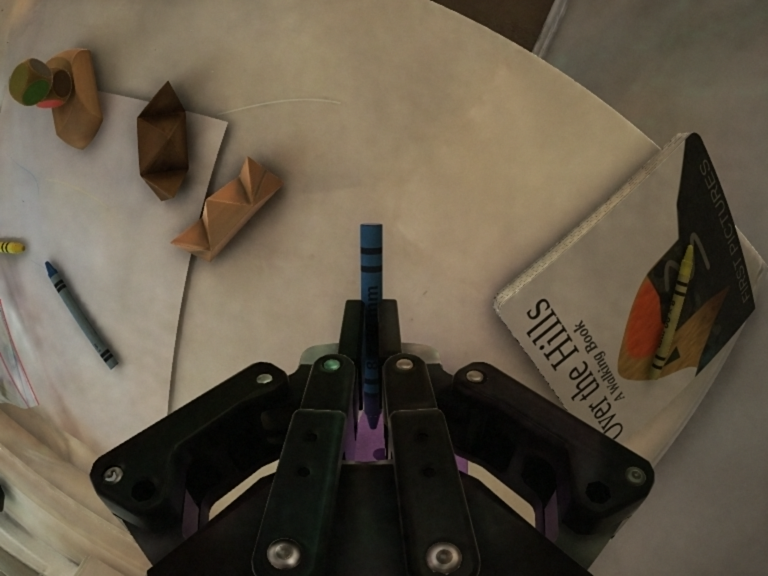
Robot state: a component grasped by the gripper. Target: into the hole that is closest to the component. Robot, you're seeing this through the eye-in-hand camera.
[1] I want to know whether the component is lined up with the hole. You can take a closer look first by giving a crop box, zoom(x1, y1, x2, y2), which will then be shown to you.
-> zoom(300, 370, 410, 480)
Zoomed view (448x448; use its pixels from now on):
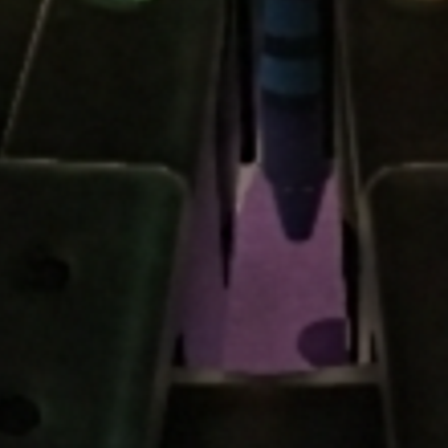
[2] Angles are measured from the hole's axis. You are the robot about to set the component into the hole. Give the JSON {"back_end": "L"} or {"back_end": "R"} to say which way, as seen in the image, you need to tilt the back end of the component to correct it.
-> {"back_end": "R"}
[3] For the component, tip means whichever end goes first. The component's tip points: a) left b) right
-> b
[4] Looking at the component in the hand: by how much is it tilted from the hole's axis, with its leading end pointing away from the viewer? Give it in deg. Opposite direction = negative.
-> -1
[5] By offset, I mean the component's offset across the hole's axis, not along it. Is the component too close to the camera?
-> No.
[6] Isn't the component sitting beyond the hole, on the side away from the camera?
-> Yes
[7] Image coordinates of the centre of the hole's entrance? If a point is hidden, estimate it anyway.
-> (339, 345)
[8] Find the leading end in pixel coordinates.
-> (298, 239)
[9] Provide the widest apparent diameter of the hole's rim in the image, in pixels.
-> 87
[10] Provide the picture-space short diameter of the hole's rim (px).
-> 55
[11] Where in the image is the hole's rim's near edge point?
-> (337, 373)
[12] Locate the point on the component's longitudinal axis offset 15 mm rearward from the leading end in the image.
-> (296, 121)
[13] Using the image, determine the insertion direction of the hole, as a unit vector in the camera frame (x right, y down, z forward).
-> [-0.09, 0.96, 0.27]
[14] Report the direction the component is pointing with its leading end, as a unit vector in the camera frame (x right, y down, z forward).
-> [0.00, 0.97, 0.26]
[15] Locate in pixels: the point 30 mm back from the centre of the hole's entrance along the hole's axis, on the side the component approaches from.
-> (367, 110)
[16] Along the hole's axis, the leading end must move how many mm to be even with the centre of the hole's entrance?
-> 8.3 mm
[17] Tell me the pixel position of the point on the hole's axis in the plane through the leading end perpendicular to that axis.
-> (346, 285)
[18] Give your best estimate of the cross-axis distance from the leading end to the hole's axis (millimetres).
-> 9.0
